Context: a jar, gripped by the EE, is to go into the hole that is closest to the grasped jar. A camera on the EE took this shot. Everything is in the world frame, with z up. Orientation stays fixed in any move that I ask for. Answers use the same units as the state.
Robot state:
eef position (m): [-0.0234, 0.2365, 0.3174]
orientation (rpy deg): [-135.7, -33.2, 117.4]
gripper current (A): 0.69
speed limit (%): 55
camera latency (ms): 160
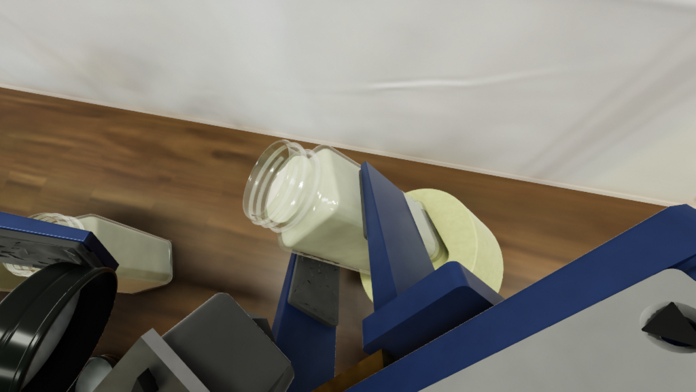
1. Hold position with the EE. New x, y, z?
[-0.0234, 0.2365, 0.3174]
